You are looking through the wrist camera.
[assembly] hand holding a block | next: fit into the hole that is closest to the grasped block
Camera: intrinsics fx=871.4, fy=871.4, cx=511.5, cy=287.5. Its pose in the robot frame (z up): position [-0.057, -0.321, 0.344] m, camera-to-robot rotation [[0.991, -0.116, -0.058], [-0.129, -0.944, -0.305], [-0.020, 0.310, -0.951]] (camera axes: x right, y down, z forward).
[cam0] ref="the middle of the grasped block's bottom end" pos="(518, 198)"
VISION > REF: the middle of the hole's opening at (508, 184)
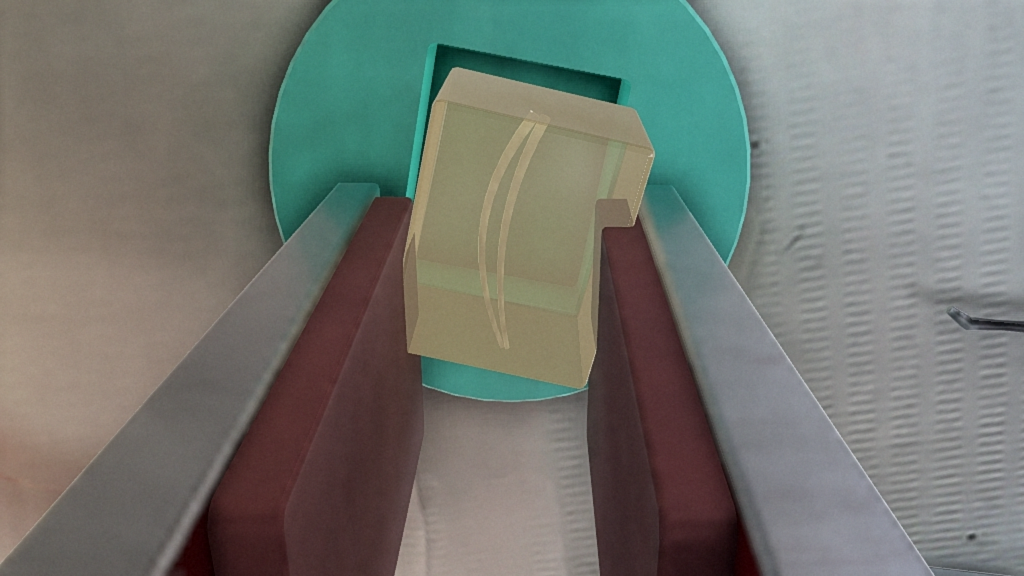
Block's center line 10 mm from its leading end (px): (515, 237)
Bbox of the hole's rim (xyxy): [393, 41, 632, 314]
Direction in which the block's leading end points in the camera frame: [0.03, -0.40, 0.91]

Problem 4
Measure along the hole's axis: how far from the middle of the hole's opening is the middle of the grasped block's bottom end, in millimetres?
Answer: Hard to tell when looking along the axis: about 0 to 9 mm. A side view would settle it.
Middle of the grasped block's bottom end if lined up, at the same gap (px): (507, 192)
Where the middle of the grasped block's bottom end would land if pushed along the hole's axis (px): (519, 190)

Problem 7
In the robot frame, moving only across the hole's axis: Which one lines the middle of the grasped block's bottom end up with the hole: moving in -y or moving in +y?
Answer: +y

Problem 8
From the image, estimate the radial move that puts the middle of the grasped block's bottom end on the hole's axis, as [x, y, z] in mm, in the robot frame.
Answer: [-1.0, 0.7, 0.0]

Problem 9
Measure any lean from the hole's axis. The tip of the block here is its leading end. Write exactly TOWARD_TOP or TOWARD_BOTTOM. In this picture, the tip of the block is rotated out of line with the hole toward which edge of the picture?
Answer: TOWARD_TOP

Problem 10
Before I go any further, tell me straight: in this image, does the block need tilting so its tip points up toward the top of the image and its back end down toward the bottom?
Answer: No

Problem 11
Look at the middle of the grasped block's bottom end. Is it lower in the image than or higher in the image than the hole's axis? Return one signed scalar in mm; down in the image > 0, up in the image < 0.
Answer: 0.6

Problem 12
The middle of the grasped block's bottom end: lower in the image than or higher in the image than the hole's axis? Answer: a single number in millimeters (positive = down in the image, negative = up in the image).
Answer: 0.6

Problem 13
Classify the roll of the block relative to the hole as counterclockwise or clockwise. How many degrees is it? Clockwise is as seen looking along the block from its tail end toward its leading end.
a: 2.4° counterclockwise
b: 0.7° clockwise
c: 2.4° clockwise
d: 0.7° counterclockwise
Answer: c

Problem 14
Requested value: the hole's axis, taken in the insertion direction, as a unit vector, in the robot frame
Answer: [0.00, 0.00, -1.00]

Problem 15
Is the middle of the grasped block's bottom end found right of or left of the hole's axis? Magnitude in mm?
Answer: Right, 1.0 mm

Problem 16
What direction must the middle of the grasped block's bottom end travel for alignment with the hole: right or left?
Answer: Left

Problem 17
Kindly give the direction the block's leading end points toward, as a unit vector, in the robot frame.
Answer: [0.02, 0.10, -0.99]
